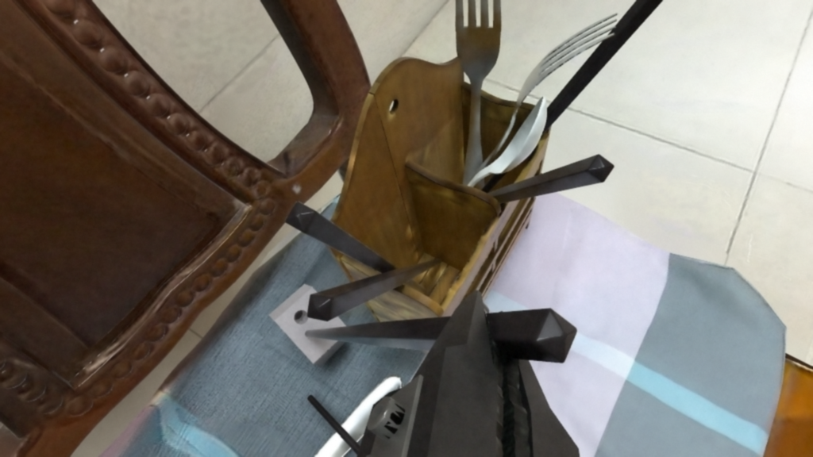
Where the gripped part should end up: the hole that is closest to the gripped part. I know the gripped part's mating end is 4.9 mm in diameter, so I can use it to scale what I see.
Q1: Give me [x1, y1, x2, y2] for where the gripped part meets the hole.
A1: [260, 270, 360, 370]
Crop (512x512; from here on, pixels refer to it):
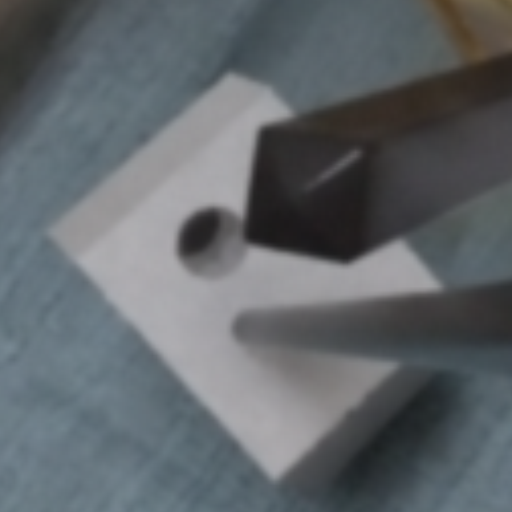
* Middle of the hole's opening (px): [213, 243]
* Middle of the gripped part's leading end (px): [248, 327]
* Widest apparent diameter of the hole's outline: 76 px
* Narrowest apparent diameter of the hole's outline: 69 px
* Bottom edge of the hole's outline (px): [212, 279]
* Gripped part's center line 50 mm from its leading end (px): [329, 328]
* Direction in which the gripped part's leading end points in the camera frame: [-0.37, 0.21, 0.91]
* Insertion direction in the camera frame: [-0.39, 0.05, 0.92]
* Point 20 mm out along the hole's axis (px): [242, 265]
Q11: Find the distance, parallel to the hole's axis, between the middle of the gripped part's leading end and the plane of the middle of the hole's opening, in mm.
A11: Hard to tell when looking along the axis: probably 0 to 29 mm. A side view would help.
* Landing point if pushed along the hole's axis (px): [242, 322]
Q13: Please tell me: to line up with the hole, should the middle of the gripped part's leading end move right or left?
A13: Left
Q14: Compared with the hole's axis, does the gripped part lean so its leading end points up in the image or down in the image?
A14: Down
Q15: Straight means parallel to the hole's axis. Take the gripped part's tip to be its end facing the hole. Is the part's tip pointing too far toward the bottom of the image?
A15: Yes
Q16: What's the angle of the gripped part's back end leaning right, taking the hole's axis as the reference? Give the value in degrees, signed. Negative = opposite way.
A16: -1
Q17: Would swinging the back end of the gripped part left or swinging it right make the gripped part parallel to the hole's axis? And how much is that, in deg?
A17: Right, 1°
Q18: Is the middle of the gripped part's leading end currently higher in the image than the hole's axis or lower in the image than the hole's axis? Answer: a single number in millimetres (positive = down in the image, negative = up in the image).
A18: +10
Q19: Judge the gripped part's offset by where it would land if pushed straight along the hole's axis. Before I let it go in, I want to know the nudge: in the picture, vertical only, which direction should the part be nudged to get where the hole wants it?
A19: Up
